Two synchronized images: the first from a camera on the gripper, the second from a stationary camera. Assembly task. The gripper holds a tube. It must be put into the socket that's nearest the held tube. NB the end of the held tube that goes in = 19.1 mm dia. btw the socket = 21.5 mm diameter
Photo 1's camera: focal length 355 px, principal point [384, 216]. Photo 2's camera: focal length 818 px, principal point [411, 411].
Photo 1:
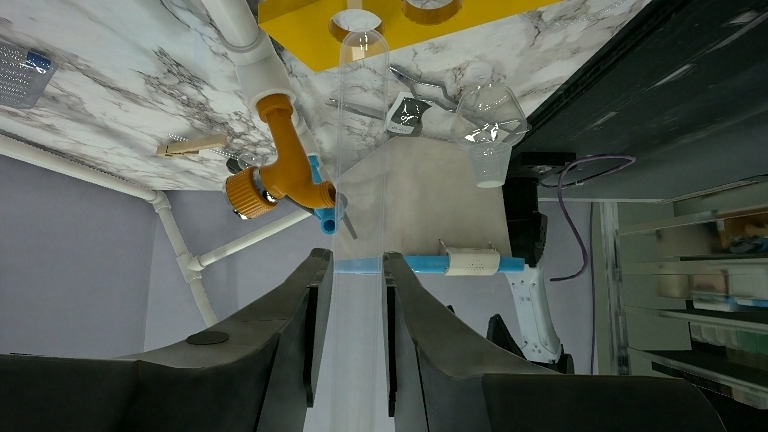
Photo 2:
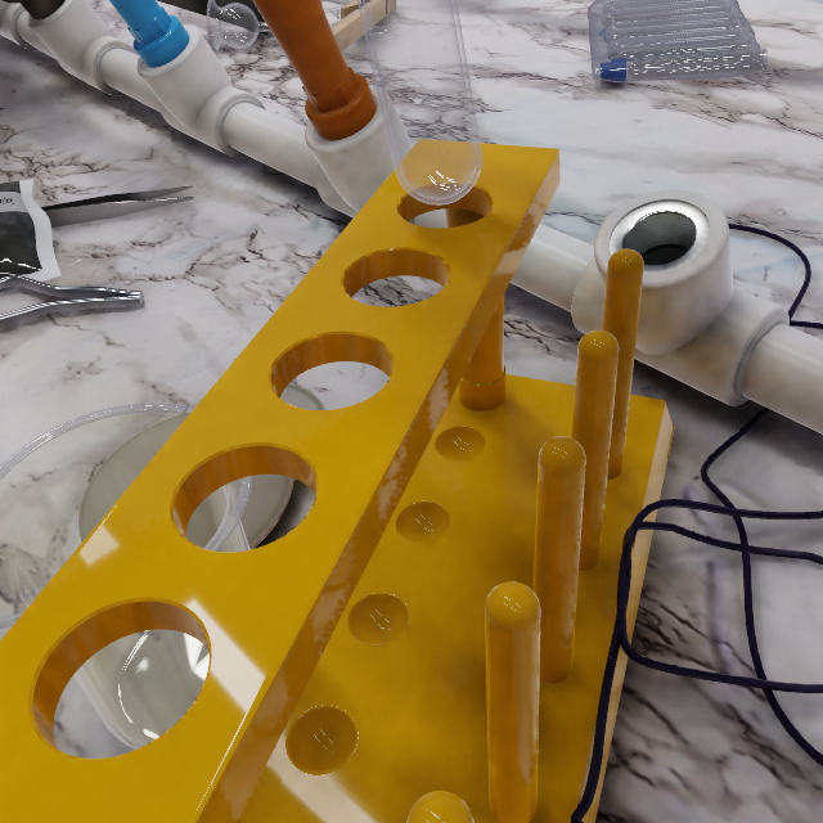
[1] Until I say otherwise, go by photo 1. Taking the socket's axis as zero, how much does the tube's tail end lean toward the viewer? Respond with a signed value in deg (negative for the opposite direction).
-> -13

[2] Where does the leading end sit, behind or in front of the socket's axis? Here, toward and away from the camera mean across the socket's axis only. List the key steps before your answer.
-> Photo 1: leading end at [365, 29], socket at [356, 29]
Photo 2: leading end at [446, 202], socket at [445, 204]
Let g be the gap along the axis, d the offset away from photo 1's camera, and s the offset to the right in photo 1
s ≈ 3.6 mm
In photo 1 it looks 0.0 mm out along the axis: 0.8 g + 0.6 d - 0.01 s = 0.0
In photo 2 it looks 0.2 mm across the axis (right is positive): -0.64 d - 0.77 s = 0.2
Solving: g = 3.5 mm, d = -4.6 mm
So: In front

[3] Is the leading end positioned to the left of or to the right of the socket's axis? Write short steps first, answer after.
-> Leading end at [365, 29], socket at [356, 29]
Gap along the axis ≈ 3.4 mm
Pushed straight in, it lands at [365, 21]
Its miss has a component of 9.1 px to the right
Scale that way ≈ 2.51 px/mm
Offset = 9.1 / 2.51 = 3.6 mm
So: Right

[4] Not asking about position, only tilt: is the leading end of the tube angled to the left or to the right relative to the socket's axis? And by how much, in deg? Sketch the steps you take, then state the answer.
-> Leading end at [365, 29]
50 mm back along its center line: [361, 158]
If it were straight, that would be at [364, 152]
The difference has a component of 2.8 px to the left
At about 2.6 px/mm, that's 2.8 / 2.6 = 1.1 mm
Its tail end leans asin(1.1 / 50) = 1° that way, so its leading end points to the right
So: 1° right

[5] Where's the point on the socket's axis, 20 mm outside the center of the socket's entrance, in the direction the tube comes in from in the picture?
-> [356, 75]

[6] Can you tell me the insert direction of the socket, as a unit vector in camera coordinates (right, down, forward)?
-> [0.00, -0.99, 0.16]

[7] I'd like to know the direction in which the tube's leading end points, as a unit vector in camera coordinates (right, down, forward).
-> [0.04, -1.00, -0.07]

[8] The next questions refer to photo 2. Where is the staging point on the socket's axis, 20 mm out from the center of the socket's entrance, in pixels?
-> [440, 120]

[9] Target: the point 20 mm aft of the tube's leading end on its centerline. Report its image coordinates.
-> [428, 111]

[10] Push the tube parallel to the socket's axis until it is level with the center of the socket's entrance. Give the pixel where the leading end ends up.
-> [447, 216]

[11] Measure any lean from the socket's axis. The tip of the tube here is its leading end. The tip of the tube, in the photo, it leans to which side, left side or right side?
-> right

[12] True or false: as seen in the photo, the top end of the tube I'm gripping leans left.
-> True
